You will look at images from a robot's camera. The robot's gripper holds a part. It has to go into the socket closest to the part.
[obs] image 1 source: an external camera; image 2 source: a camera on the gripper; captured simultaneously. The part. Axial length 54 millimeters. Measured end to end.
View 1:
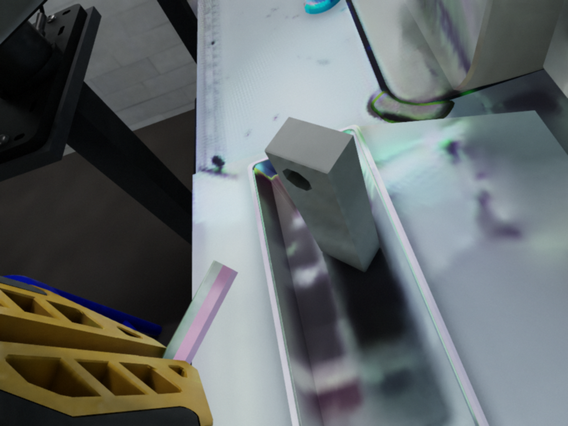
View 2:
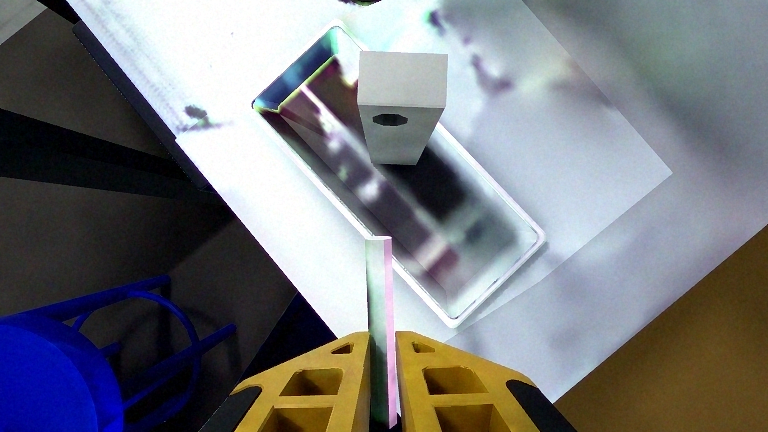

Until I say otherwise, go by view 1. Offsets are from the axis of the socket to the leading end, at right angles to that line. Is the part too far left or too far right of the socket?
left

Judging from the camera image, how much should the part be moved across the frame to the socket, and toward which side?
2.9 mm toward the right

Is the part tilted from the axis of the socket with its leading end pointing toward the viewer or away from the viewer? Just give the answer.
Toward

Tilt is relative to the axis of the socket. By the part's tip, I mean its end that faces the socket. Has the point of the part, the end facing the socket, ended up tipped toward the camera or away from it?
Toward the camera

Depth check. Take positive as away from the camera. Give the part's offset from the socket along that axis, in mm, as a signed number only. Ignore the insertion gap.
-0.9

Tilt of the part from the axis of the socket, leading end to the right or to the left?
Left

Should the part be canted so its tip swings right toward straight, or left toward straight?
Right
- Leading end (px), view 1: (225, 266)
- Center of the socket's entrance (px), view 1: (297, 180)
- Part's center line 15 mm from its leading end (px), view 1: (200, 314)
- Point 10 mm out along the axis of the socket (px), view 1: (279, 205)
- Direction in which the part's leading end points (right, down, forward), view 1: [0.44, -0.87, 0.22]
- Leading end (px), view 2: (378, 237)
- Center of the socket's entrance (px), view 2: (390, 120)
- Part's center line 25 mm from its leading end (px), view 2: (381, 323)
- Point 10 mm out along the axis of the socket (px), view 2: (388, 154)
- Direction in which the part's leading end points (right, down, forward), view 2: [-0.03, -1.00, -0.08]
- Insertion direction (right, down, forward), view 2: [0.04, -1.00, 0.03]
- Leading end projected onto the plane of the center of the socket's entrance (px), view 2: (383, 117)
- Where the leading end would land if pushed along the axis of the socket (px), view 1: (290, 173)
